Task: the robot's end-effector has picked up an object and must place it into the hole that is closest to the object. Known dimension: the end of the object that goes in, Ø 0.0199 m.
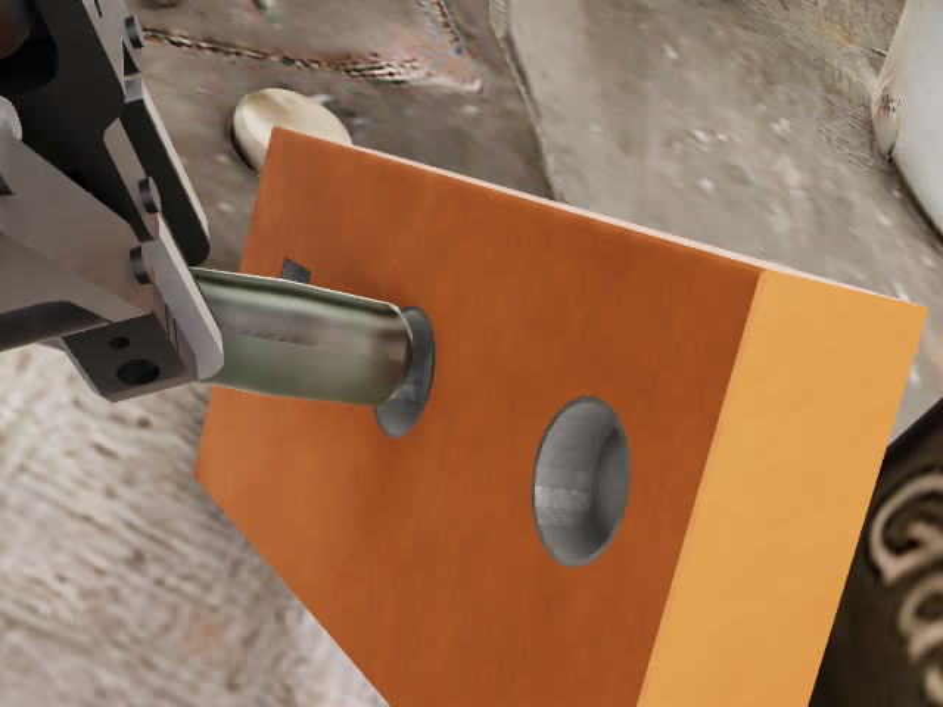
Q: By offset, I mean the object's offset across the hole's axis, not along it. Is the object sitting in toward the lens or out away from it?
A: in

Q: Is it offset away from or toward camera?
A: Toward

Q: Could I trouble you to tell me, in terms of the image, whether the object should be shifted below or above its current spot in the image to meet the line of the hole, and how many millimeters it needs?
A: Below, 2.4 mm
